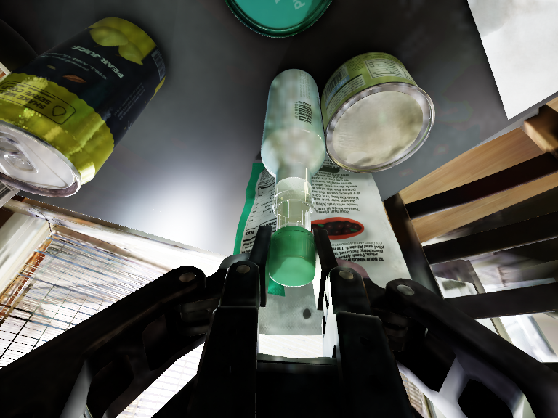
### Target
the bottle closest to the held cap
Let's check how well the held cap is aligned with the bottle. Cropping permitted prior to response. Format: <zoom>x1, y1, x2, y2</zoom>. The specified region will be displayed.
<zoom>250, 200, 350, 300</zoom>
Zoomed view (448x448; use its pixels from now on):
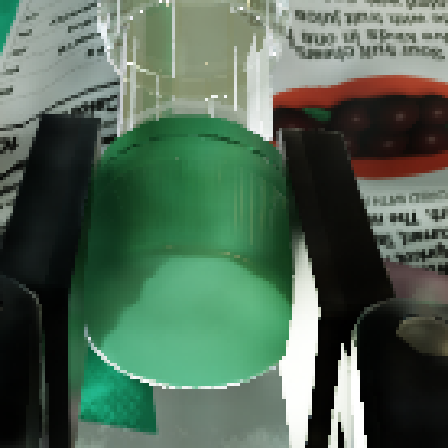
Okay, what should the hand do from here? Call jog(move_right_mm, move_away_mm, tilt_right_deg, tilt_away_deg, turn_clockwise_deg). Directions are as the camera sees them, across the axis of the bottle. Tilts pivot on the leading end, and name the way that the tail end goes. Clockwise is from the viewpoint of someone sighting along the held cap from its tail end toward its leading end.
jog(0.1, 1.6, 1, 16, 0)
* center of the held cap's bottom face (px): [192, 190]
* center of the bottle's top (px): [193, 143]
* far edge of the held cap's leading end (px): [192, 259]
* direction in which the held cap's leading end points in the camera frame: [0.07, -0.60, 0.80]
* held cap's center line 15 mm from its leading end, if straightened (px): [192, 309]
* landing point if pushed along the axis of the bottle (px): [192, 136]
